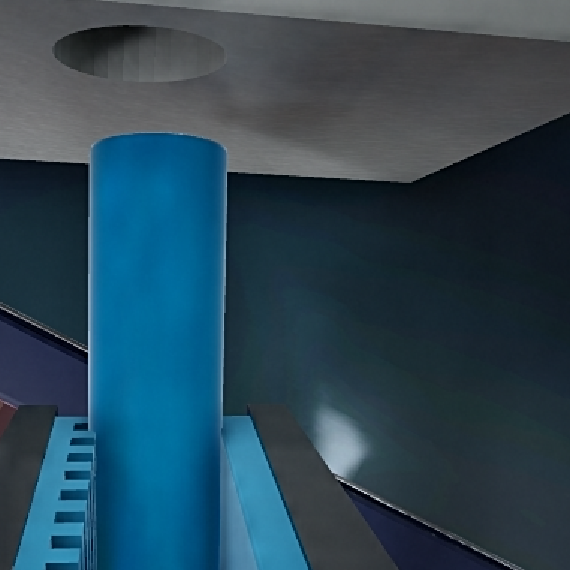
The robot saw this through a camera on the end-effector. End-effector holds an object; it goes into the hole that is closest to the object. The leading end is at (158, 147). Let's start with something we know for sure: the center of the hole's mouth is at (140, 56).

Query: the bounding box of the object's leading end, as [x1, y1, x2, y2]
[89, 130, 227, 162]
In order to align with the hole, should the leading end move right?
no
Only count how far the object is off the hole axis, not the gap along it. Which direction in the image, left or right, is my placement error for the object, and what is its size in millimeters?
Right, 1.7 mm
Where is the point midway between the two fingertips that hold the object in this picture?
(153, 491)
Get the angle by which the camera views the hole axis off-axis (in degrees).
73°
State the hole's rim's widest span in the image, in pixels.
175 px
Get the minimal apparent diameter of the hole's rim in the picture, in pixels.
56 px
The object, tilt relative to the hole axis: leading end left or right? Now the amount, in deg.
left, 1°
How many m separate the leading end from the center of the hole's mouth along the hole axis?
0.0066 m
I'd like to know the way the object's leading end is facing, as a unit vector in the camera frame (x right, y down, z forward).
[0.02, -0.99, -0.12]
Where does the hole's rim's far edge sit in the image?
(141, 82)
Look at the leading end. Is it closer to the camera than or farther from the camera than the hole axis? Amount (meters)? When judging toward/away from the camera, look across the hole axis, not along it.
farther, 0.0030 m
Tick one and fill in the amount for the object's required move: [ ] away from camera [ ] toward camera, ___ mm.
Toward camera, 3.0 mm
